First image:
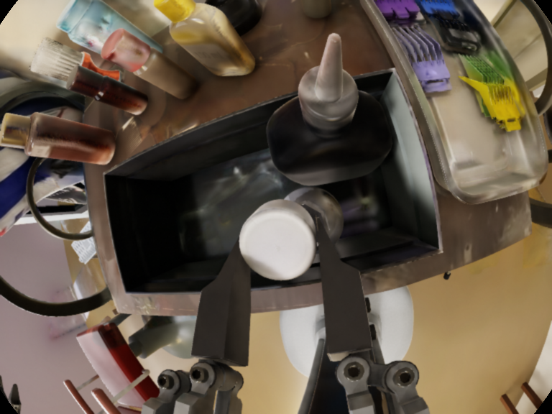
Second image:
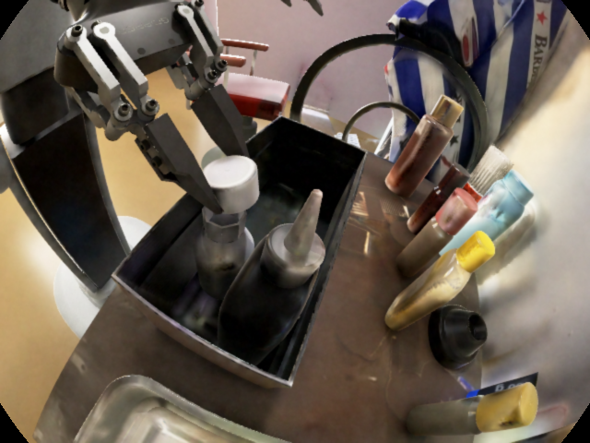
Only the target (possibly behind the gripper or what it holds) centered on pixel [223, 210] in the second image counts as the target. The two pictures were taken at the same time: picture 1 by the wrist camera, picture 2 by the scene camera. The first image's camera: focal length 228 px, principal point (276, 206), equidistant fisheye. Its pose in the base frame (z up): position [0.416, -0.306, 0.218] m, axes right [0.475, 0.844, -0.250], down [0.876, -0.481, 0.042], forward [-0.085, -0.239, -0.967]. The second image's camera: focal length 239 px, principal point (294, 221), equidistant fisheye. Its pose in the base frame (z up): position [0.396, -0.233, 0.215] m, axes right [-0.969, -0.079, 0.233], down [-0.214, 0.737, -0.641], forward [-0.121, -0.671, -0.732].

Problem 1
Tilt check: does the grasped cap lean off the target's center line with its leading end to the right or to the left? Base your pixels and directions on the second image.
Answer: right
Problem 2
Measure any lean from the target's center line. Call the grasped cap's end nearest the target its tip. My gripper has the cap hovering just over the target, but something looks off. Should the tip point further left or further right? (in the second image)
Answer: Further left.
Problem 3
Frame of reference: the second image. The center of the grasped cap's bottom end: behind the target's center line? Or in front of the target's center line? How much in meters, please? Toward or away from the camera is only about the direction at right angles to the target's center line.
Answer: behind, 0.007 m
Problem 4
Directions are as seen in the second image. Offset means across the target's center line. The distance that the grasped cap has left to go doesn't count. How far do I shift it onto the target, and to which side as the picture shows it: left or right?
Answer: 5 mm to the left
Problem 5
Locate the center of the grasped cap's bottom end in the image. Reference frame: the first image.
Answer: (282, 232)
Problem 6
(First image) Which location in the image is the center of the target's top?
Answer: (301, 228)
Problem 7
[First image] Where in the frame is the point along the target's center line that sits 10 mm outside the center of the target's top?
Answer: (298, 231)
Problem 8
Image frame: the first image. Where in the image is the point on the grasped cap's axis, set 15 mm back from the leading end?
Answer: (279, 244)
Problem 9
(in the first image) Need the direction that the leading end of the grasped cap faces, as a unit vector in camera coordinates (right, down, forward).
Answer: [0.12, -0.23, 0.97]
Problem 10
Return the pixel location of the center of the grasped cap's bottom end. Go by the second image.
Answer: (232, 195)
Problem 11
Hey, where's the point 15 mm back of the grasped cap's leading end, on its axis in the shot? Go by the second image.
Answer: (228, 176)
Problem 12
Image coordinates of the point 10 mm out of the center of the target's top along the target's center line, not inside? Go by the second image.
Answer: (224, 198)
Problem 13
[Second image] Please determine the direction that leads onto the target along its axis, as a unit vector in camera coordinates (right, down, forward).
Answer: [-0.23, 0.64, 0.73]
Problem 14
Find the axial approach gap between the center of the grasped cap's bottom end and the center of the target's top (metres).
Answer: 0.006 m
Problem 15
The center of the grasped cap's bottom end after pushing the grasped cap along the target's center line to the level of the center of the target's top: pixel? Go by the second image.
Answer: (232, 202)
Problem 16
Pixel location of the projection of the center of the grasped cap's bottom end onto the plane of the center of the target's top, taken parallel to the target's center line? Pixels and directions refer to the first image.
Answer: (285, 230)
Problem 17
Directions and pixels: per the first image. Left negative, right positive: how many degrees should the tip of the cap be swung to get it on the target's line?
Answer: 7°
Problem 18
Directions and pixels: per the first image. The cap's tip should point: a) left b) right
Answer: b
